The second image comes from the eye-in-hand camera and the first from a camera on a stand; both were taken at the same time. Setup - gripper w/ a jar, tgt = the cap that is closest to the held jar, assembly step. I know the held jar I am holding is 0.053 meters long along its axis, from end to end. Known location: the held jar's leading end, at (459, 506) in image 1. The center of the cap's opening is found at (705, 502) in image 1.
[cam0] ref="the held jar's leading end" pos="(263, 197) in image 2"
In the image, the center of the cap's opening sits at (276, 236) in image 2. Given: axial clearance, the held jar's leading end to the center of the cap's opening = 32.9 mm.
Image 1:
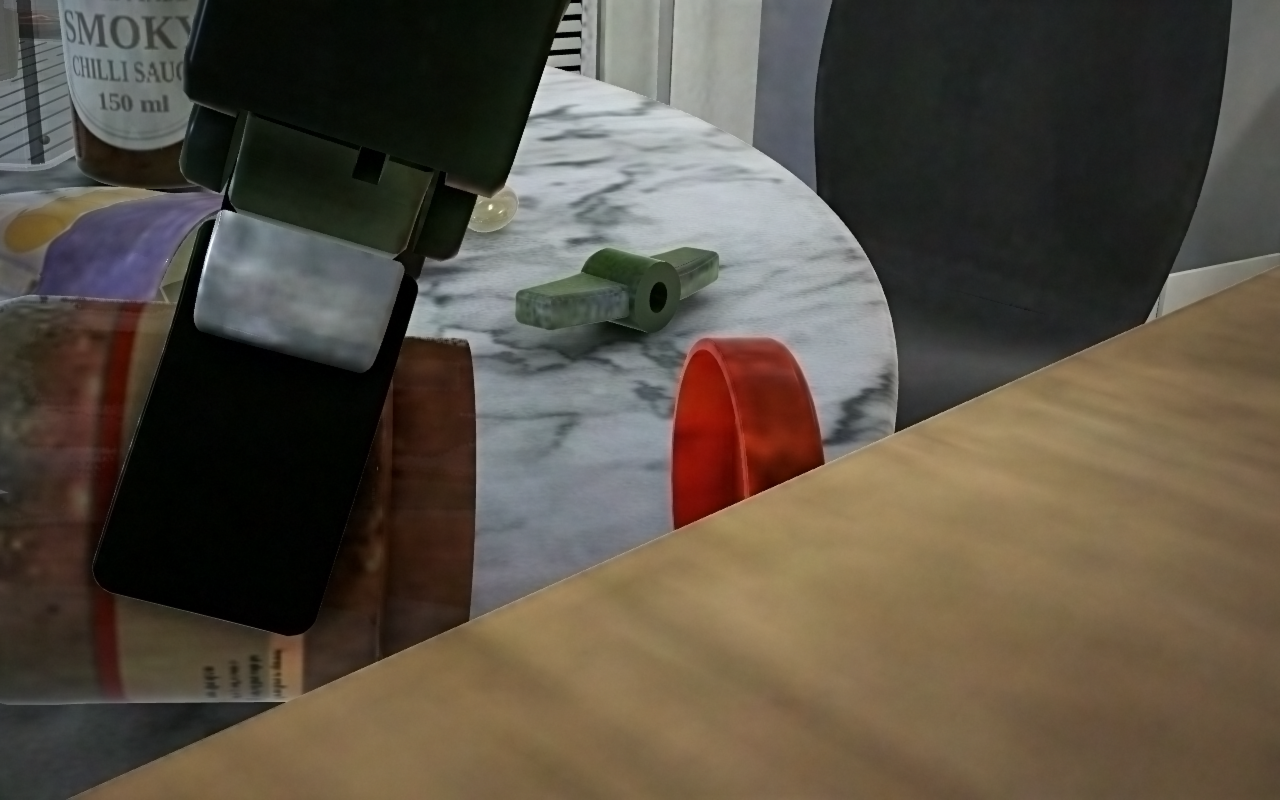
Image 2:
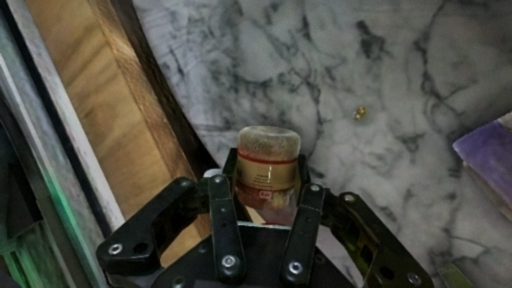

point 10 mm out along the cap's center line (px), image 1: (630, 505)
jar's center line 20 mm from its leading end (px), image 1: (284, 503)
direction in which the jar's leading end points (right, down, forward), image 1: [0.98, 0.03, 0.20]
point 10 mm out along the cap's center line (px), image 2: (277, 225)
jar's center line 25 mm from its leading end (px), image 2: (266, 167)
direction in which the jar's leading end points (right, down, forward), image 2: [-0.09, 0.96, 0.25]
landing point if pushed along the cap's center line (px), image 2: (258, 235)
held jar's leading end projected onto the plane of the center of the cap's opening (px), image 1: (732, 497)

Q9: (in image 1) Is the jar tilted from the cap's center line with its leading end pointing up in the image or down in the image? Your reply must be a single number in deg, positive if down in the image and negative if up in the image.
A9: +3

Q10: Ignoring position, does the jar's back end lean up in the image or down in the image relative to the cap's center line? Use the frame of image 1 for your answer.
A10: up

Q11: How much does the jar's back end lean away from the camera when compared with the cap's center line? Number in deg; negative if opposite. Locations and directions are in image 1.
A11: -1

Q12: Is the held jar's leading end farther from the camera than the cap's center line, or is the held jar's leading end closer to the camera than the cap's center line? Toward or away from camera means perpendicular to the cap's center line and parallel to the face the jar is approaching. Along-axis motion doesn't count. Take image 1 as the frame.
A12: closer
